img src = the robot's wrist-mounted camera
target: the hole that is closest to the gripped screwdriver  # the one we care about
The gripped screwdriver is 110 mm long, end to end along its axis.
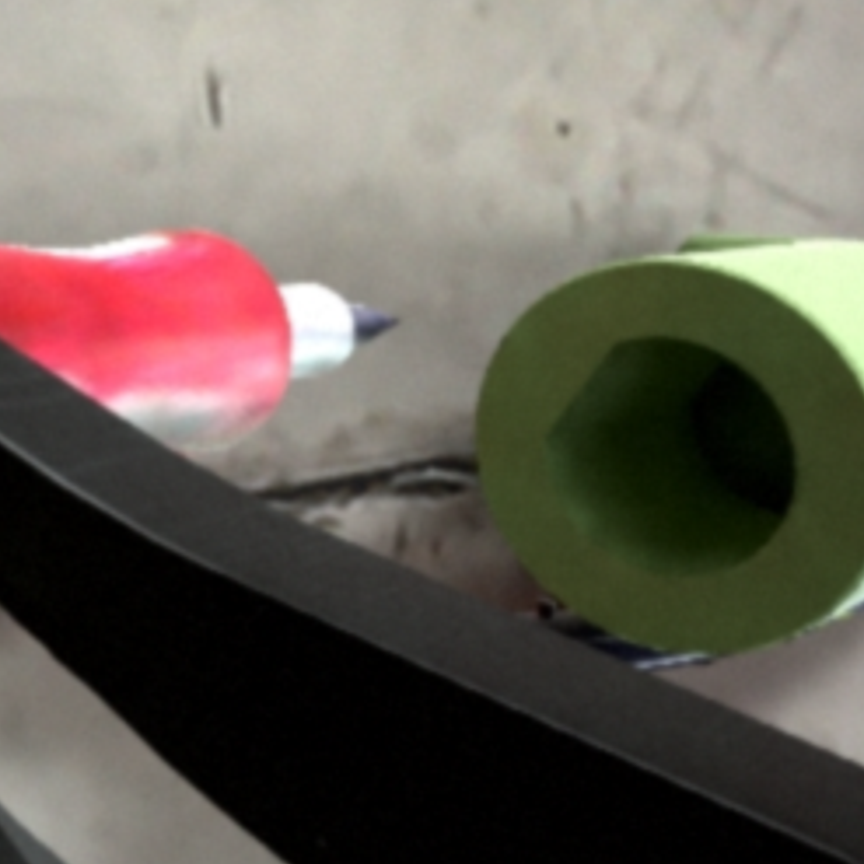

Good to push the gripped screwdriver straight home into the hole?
No. Move the gripped screwdriver 16.5 mm down in the image and 15.4 mm towards the camera. Then guide it straight in.
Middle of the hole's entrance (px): (662, 456)
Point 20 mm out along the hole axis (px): (560, 486)
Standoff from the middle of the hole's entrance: 10.1 mm
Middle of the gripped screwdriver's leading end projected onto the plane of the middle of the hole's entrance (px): (454, 314)
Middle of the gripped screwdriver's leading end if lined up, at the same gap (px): (613, 470)
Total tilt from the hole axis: 1 degree
